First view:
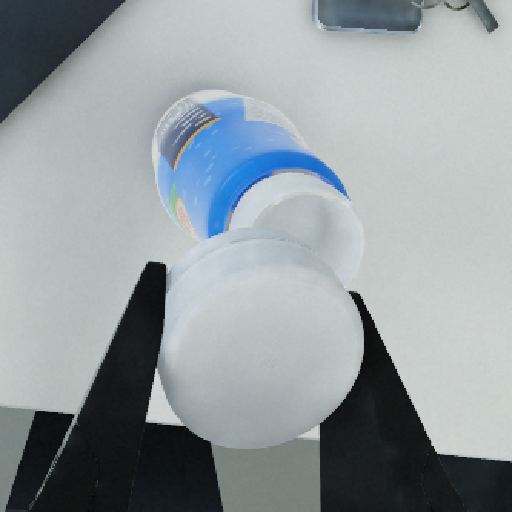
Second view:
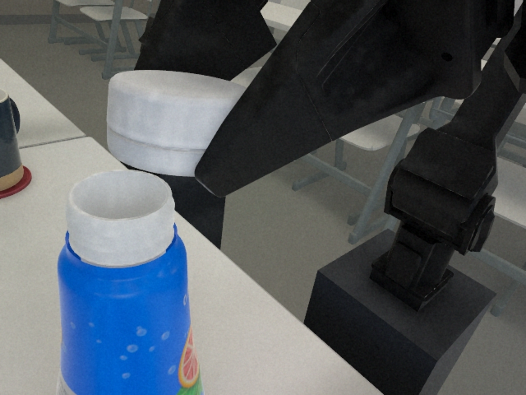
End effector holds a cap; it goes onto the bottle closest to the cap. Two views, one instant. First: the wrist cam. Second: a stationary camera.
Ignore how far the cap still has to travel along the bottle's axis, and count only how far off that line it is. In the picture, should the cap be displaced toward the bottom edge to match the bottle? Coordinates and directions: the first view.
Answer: No
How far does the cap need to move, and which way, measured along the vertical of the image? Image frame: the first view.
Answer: 7 mm toward the top
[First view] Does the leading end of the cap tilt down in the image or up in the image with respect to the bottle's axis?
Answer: Up
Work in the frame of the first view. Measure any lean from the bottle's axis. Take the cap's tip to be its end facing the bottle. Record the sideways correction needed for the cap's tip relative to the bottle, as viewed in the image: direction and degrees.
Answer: Right, 3°
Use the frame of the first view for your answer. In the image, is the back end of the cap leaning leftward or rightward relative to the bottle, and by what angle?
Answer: Rightward, 3°
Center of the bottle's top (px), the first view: [305, 250]
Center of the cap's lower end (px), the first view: [245, 312]
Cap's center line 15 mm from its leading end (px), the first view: [262, 349]
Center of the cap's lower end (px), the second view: [180, 151]
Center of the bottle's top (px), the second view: [121, 193]
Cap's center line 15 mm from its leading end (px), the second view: [184, 101]
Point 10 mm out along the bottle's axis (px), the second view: [119, 166]
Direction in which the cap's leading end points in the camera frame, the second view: [-0.14, 0.90, 0.41]
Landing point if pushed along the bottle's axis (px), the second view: [179, 207]
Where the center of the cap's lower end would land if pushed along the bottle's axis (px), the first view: [232, 281]
